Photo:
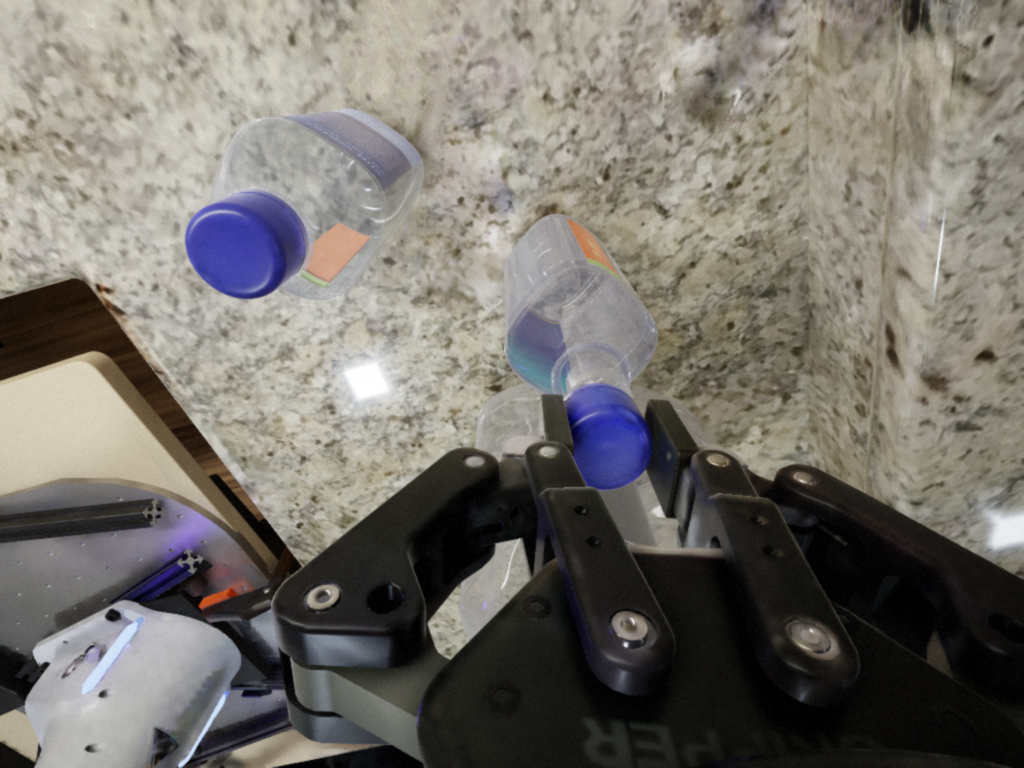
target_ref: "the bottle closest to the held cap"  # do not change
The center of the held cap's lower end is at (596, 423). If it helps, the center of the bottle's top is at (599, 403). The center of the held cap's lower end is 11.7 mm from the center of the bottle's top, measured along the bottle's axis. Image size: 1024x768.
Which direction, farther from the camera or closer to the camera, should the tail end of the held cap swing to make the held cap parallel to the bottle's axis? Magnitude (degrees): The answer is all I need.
farther, 12°
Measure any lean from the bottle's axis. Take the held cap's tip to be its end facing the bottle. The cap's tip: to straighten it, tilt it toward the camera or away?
Toward, by 12°.
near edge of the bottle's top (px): (590, 375)
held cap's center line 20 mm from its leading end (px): (605, 447)
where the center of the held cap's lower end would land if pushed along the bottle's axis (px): (591, 405)
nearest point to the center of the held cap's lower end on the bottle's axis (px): (604, 420)
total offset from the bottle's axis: 3.1 mm
